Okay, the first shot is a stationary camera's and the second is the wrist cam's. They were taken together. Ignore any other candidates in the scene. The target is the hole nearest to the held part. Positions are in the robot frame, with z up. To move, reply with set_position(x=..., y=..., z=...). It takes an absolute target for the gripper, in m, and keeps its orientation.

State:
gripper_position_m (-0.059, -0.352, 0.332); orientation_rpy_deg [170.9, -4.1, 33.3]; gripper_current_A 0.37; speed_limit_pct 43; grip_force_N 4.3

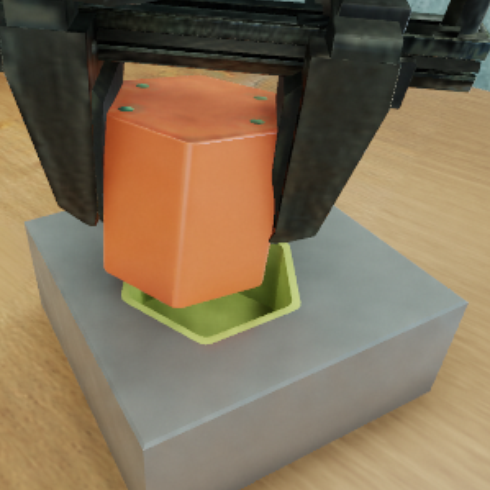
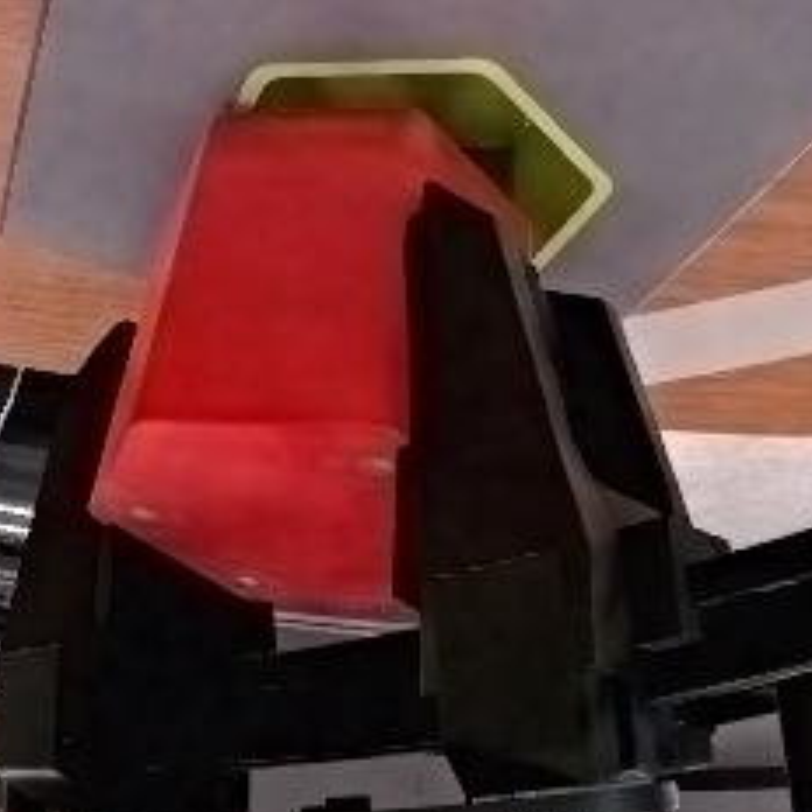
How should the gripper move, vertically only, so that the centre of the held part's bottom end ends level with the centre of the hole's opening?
set_position(x=-0.059, y=-0.352, z=0.328)
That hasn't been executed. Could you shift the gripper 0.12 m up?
set_position(x=-0.059, y=-0.352, z=0.452)
